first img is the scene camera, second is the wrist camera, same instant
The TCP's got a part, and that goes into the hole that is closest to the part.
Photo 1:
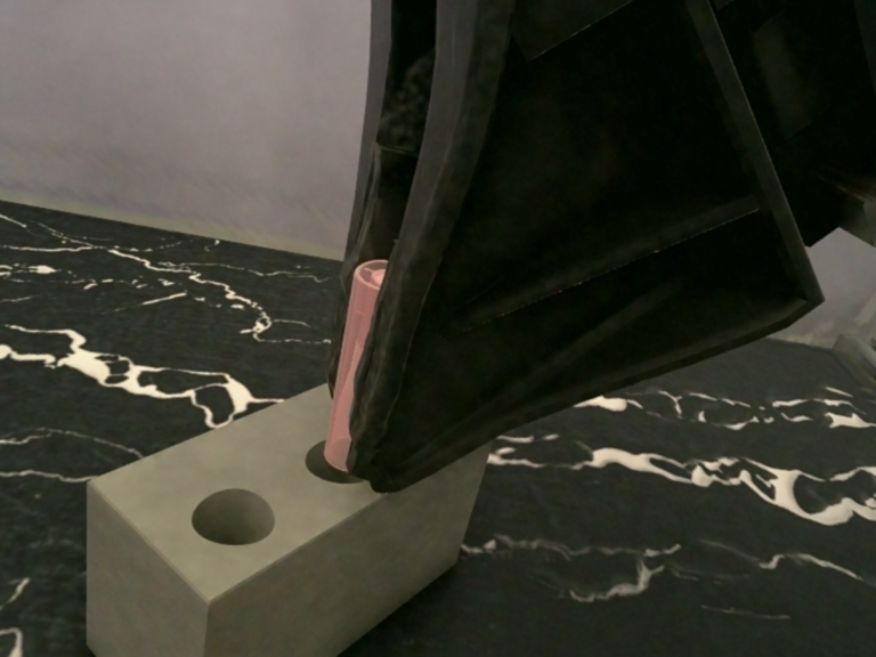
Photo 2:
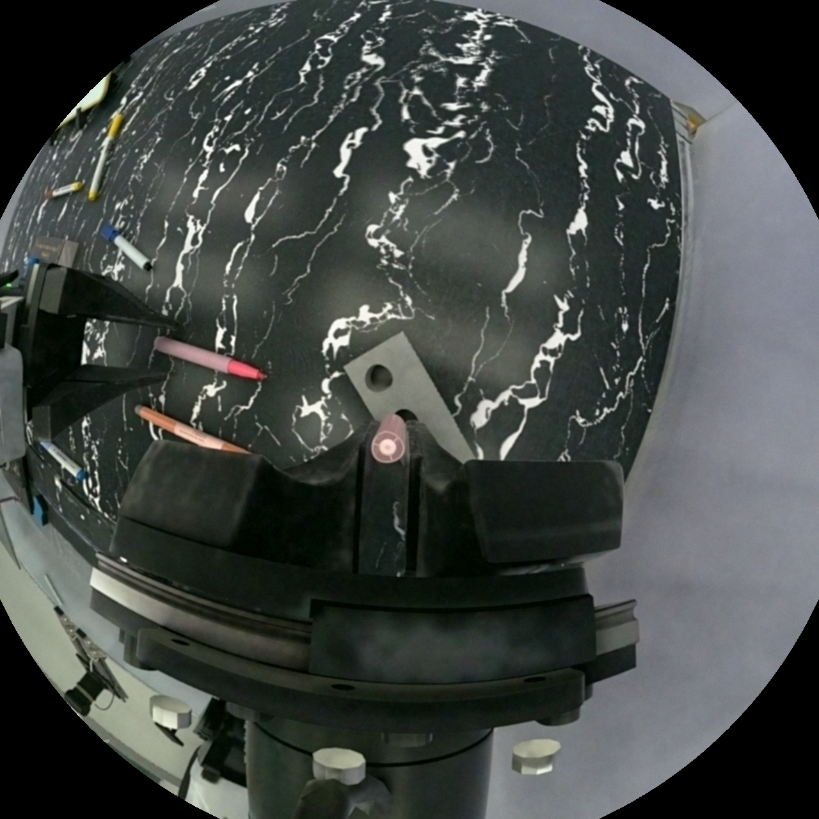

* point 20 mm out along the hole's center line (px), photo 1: [357, 378]
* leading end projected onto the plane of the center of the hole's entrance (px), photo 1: [349, 479]
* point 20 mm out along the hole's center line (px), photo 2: [403, 431]
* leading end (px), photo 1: [354, 454]
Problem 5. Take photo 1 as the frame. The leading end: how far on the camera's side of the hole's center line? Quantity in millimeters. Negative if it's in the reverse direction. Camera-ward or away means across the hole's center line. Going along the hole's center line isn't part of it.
5.2
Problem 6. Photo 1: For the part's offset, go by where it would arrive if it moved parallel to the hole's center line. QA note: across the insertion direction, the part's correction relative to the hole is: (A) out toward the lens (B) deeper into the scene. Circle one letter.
B
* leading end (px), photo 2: [392, 425]
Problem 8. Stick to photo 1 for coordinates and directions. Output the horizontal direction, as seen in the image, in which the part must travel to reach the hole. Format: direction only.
left
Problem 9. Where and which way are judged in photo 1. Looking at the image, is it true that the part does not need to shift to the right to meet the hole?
Yes
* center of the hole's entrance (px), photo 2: [404, 422]
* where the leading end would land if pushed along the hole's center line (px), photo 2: [393, 423]
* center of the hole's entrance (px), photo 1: [340, 461]
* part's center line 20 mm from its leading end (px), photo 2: [390, 435]
